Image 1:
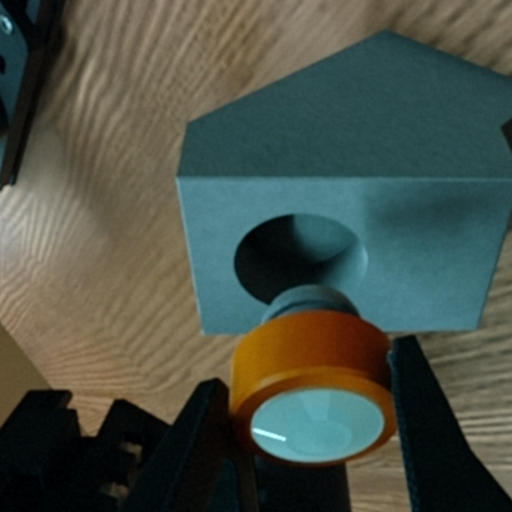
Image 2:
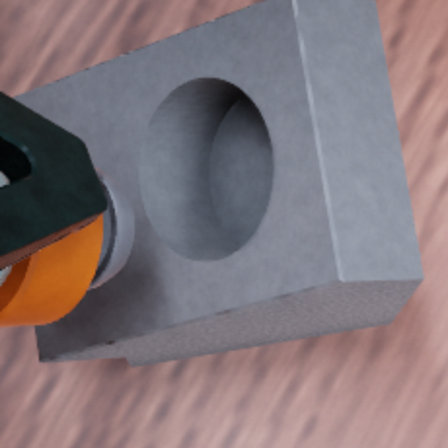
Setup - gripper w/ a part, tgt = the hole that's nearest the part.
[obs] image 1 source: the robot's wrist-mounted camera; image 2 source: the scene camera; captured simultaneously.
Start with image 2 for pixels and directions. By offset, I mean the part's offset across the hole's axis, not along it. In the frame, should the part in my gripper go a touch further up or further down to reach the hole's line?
up
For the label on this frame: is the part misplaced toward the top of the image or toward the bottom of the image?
Bottom
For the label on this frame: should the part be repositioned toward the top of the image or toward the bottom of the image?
Top
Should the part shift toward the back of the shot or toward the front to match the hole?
Toward the back
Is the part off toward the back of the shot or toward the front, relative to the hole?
Toward the front
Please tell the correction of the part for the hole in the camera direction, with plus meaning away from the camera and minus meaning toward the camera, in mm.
+1 mm
